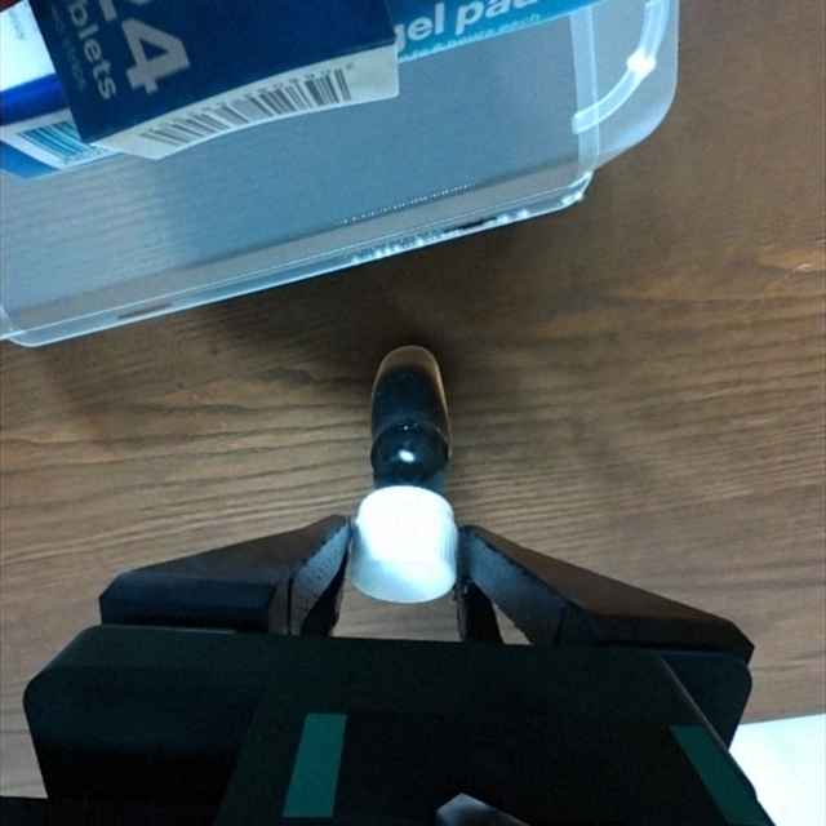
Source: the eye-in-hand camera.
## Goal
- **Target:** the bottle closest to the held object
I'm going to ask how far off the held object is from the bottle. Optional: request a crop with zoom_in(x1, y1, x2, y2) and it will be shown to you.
zoom_in(320, 400, 550, 630)
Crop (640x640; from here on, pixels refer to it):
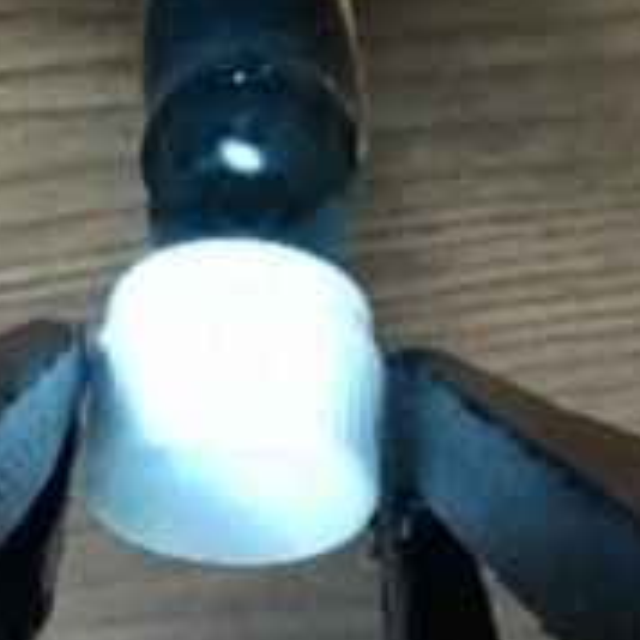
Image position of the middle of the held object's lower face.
(240, 318)
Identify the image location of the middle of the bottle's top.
(247, 217)
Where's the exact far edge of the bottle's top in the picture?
(242, 304)
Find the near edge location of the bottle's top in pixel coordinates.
(252, 125)
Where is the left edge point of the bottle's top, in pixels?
(146, 211)
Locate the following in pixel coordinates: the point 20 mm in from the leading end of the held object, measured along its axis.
(229, 493)
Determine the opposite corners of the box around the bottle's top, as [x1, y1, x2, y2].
[146, 126, 348, 302]
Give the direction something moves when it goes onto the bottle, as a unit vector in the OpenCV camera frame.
[0.02, -0.34, 0.94]
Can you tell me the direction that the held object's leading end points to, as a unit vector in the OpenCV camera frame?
[0.04, -0.68, 0.73]
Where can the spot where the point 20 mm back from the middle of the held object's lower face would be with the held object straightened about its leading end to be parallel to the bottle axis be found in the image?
(233, 438)
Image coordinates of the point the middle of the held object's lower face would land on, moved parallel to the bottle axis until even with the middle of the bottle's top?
(243, 253)
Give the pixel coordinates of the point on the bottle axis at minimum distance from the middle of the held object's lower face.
(244, 280)
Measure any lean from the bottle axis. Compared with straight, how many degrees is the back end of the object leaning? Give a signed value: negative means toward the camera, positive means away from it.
+23°
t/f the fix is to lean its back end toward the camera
true
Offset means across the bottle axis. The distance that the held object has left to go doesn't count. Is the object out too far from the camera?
Yes
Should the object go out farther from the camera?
No
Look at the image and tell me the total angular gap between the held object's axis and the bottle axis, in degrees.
23 degrees
